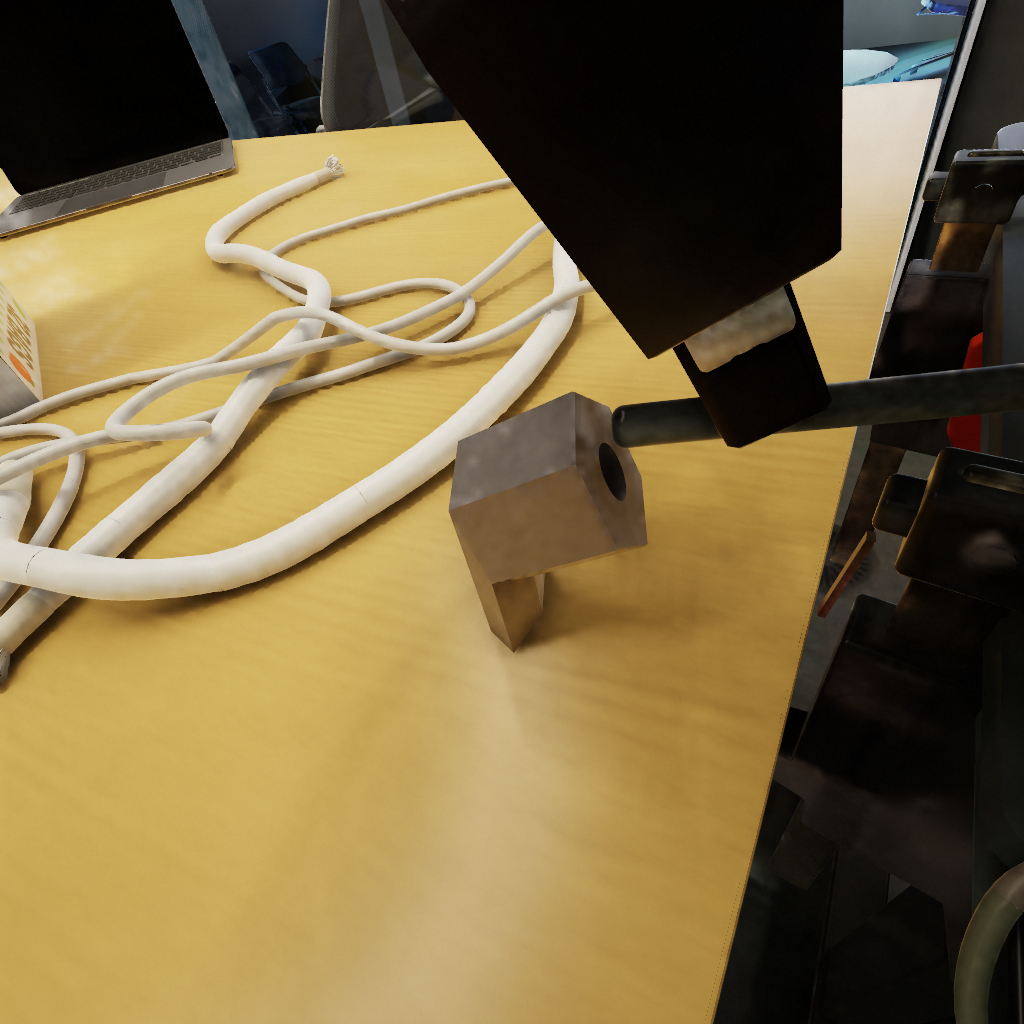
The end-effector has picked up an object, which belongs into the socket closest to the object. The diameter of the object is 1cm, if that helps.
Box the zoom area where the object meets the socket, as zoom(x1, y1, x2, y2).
zoom(540, 330, 750, 540)
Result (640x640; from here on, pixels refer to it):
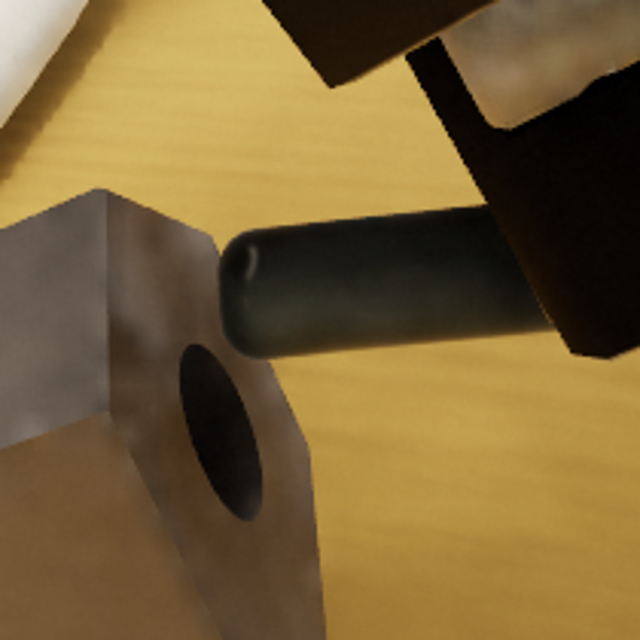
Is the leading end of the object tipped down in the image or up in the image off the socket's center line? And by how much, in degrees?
up, 15°
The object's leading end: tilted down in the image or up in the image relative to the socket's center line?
up
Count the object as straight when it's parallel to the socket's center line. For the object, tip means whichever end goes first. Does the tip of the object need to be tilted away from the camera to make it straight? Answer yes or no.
yes
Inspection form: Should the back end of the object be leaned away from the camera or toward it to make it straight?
The back end should be leaned 21° toward the camera.
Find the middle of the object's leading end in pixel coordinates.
(220, 298)
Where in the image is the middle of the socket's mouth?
(222, 431)
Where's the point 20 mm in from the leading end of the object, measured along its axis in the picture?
(490, 271)
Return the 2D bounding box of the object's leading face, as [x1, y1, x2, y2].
[214, 238, 225, 358]
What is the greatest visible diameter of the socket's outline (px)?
186 px
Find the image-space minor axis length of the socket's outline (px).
61 px
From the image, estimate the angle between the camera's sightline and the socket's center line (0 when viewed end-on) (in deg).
71°
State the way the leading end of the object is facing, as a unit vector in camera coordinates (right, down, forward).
[-0.99, 0.08, 0.13]
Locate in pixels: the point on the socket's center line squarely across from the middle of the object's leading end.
(264, 417)
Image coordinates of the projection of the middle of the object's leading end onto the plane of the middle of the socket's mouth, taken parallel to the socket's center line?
(179, 314)
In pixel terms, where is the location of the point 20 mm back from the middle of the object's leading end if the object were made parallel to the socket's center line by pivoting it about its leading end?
(477, 199)
